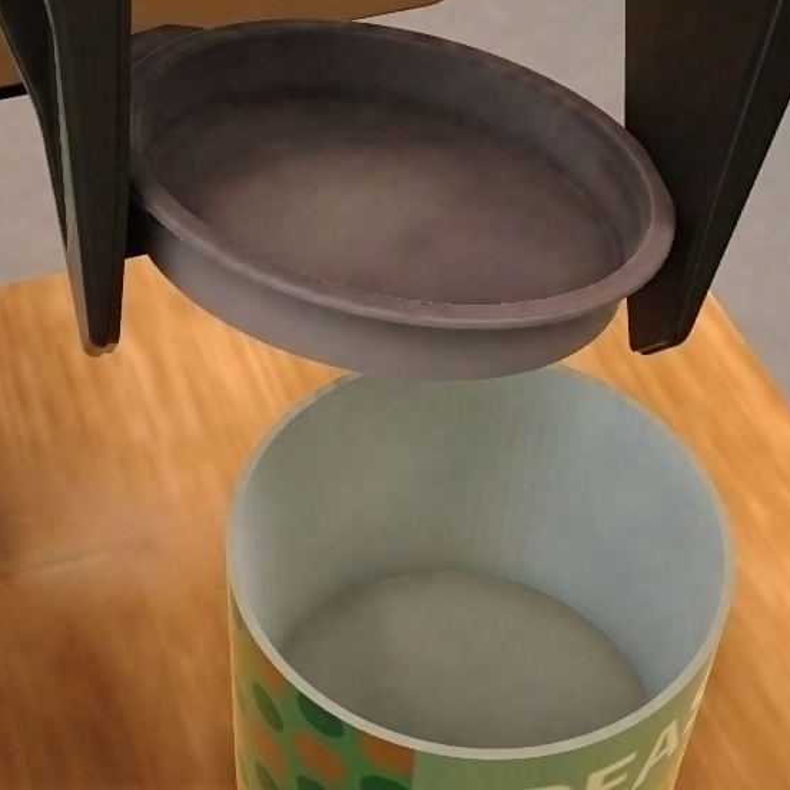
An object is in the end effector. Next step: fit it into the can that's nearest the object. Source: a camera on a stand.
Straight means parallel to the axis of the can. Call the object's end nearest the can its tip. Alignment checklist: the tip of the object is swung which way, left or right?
left
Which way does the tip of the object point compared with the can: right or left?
Left
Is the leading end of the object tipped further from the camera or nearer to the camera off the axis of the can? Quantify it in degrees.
nearer, 11°
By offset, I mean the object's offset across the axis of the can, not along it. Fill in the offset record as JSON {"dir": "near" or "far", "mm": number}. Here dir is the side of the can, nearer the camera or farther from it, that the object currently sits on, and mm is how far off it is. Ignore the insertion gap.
{"dir": "far", "mm": 20}
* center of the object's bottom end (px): [383, 227]
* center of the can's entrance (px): [482, 534]
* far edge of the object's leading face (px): [392, 111]
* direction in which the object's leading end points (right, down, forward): [-0.22, 0.80, 0.56]
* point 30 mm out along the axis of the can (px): [500, 368]
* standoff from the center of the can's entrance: 32 mm
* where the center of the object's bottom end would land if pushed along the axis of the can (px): [376, 405]
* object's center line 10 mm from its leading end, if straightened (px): [385, 162]
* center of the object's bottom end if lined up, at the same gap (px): [501, 359]
